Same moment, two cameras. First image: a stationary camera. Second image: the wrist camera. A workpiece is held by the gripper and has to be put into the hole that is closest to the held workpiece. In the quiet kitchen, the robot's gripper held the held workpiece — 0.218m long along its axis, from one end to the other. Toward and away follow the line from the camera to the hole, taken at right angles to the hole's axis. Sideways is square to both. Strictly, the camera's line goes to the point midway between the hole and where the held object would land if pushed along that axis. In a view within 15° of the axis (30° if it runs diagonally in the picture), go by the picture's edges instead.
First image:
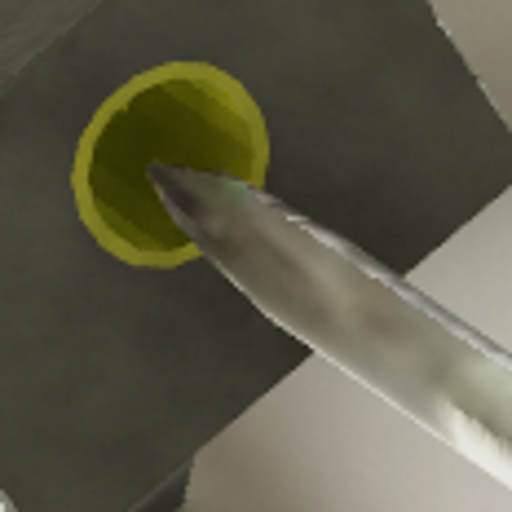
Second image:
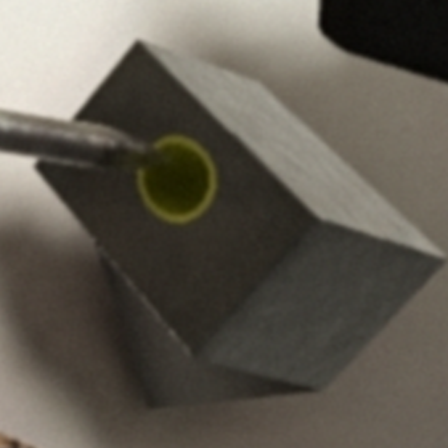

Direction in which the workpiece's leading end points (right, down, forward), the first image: [-0.60, -0.38, 0.70]
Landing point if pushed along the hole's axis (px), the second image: (177, 161)
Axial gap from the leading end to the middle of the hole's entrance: 2 mm
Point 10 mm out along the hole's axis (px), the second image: (127, 163)

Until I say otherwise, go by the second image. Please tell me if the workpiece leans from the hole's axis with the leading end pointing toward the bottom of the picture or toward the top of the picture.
Up

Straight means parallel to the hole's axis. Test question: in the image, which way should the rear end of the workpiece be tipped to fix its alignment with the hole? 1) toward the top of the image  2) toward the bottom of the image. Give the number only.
1
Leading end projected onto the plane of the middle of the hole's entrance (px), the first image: (134, 157)
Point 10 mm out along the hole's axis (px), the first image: (256, 225)
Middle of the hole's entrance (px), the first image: (171, 165)

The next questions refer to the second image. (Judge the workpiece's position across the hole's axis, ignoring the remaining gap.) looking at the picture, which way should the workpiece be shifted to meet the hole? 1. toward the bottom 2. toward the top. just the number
1

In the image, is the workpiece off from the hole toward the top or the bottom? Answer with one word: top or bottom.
top
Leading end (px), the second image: (168, 158)
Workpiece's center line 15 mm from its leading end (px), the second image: (90, 145)
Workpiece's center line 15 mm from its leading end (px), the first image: (298, 272)
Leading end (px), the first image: (149, 168)
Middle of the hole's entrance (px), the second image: (176, 178)

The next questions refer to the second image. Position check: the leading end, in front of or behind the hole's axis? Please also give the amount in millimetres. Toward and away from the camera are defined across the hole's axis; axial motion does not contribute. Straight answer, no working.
0 mm
